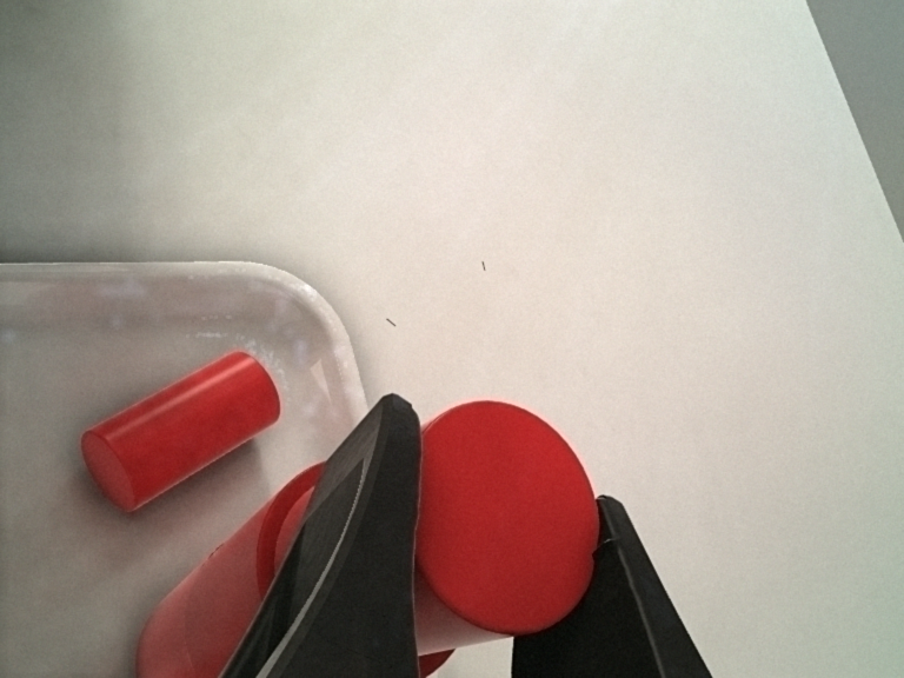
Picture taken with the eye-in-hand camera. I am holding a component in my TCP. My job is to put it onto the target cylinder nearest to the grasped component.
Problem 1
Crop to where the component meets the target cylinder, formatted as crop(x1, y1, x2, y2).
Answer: crop(140, 218, 600, 678)
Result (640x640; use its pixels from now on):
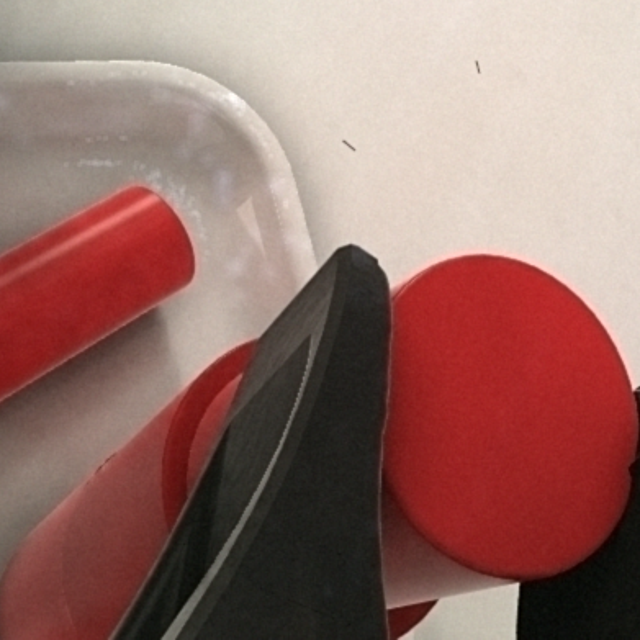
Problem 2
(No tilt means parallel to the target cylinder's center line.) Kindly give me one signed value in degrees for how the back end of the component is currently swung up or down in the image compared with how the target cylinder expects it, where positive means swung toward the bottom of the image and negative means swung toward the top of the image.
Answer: +5°
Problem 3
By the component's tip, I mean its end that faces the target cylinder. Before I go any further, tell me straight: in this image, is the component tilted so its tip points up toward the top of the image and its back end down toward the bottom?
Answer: Yes
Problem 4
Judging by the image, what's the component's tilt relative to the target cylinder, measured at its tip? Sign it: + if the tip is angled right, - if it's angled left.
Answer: -2°
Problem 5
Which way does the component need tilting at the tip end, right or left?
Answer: Right
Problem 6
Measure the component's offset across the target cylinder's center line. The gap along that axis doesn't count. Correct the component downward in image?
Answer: No
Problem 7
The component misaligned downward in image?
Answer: Yes
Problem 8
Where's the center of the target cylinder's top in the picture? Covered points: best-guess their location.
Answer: (322, 486)
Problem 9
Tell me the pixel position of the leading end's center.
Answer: (309, 485)
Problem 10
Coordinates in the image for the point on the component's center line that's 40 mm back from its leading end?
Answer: (466, 426)
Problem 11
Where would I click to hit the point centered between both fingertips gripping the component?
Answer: (457, 395)
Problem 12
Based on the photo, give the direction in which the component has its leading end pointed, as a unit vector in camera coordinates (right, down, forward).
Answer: [-0.50, 0.34, 0.79]
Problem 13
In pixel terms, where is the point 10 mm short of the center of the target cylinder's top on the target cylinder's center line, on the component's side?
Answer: (353, 465)
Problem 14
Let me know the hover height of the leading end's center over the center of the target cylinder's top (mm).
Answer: 2.5 mm
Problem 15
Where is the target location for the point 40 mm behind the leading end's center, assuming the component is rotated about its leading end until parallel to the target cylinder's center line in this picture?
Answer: (453, 390)
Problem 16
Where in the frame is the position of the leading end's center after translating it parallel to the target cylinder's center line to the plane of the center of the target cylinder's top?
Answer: (301, 490)
